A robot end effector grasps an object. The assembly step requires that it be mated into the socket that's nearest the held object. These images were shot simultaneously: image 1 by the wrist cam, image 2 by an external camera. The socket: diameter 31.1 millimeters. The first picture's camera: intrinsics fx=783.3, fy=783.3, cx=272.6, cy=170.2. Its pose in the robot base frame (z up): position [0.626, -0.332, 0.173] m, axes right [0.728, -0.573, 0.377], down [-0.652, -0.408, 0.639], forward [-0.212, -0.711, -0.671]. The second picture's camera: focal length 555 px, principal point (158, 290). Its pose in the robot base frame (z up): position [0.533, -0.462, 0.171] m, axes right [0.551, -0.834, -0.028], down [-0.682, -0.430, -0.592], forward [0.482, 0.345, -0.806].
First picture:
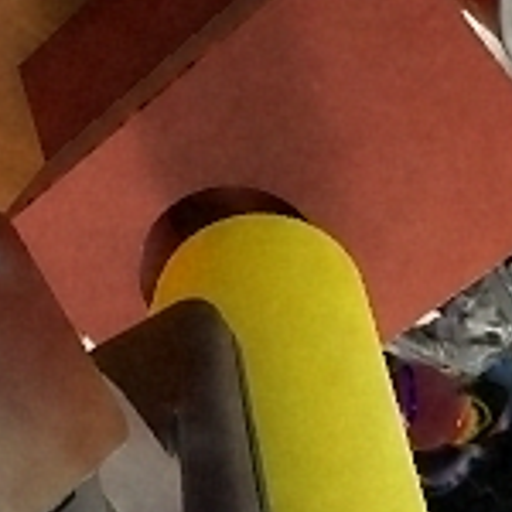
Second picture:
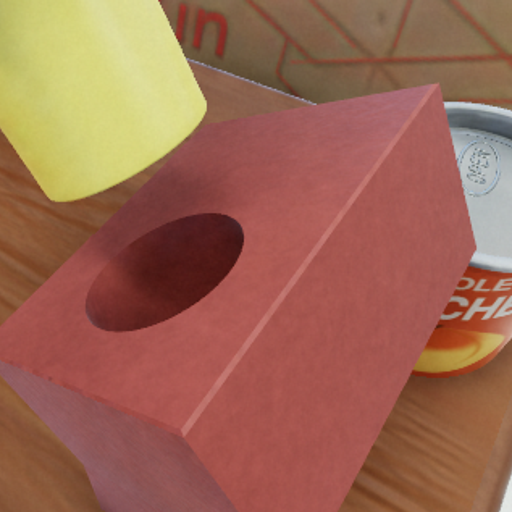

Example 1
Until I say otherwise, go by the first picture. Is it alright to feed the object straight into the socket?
Not yet. Move the object 4 mm to the left and 4 mm away from the viewer. Then guide it straight in.
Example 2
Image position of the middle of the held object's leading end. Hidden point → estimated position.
(260, 311)
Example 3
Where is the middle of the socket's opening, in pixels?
(232, 273)
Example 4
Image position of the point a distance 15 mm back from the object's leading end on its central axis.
(260, 371)
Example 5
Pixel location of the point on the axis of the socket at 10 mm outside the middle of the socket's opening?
(230, 303)
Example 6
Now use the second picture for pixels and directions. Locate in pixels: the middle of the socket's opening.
(161, 267)
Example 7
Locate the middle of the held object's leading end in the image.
(125, 148)
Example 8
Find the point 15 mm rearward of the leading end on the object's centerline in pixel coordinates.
(75, 61)
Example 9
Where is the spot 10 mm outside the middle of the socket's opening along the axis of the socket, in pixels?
(133, 222)
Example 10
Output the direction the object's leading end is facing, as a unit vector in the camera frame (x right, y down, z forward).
[0.47, 0.74, 0.49]
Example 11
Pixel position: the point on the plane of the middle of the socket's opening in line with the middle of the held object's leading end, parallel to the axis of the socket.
(180, 244)
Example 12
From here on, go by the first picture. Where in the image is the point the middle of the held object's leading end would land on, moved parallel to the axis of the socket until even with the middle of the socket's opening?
(259, 250)
